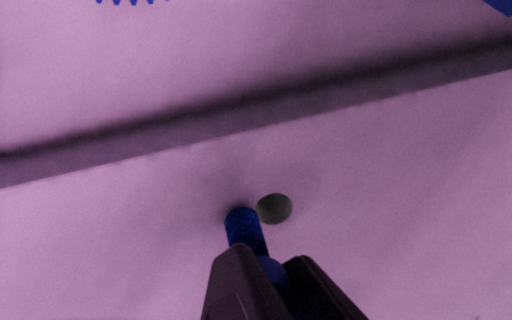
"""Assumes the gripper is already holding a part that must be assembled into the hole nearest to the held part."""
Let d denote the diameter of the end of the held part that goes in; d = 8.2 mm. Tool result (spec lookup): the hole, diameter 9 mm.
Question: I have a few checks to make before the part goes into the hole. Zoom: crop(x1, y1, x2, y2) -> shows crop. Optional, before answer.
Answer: crop(120, 120, 320, 320)
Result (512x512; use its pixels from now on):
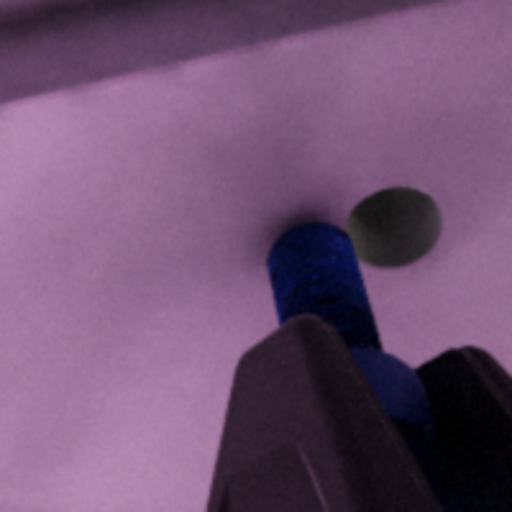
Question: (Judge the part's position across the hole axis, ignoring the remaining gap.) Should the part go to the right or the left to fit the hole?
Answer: It should go to the right.
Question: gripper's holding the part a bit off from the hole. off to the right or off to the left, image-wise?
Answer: to the left
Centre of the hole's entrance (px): (394, 229)
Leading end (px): (309, 255)
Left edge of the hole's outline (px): (346, 242)
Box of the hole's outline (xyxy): [346, 189, 441, 267]
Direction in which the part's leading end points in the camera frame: [-0.16, -0.53, 0.83]
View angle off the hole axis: 39 deg
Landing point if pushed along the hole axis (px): (308, 248)
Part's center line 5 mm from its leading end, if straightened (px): (318, 289)
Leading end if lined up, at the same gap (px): (396, 236)
